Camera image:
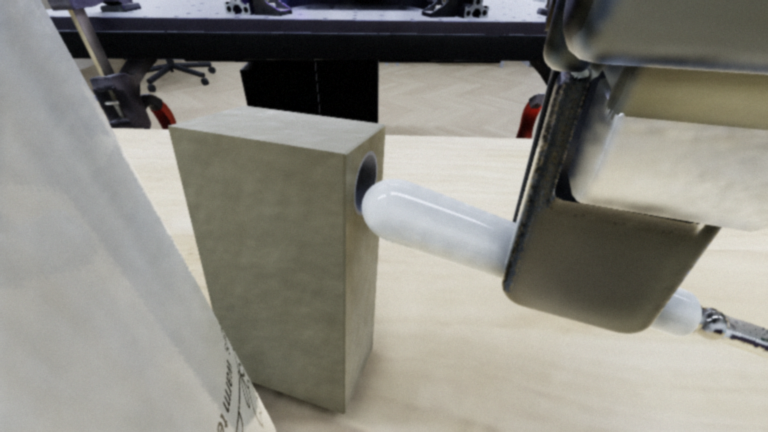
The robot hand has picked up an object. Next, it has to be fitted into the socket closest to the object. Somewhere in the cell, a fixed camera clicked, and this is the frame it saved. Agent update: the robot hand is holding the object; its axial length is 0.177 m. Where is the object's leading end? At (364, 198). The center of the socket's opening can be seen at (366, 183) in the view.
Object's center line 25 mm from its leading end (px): (481, 240)
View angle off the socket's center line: 73°
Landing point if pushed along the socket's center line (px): (351, 196)
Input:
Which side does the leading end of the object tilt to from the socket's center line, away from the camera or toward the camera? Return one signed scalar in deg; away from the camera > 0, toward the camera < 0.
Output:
0
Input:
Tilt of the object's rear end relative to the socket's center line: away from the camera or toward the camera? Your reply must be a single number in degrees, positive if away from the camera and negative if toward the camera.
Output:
0
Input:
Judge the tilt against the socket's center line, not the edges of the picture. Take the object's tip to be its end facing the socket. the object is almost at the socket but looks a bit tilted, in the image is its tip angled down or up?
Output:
its tip is angled up.
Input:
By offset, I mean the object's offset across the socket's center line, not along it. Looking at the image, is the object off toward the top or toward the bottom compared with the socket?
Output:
It's off toward the bottom of the image.
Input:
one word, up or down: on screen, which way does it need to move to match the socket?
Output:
up
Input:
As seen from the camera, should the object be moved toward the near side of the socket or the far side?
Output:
far
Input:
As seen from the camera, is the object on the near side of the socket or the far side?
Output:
near
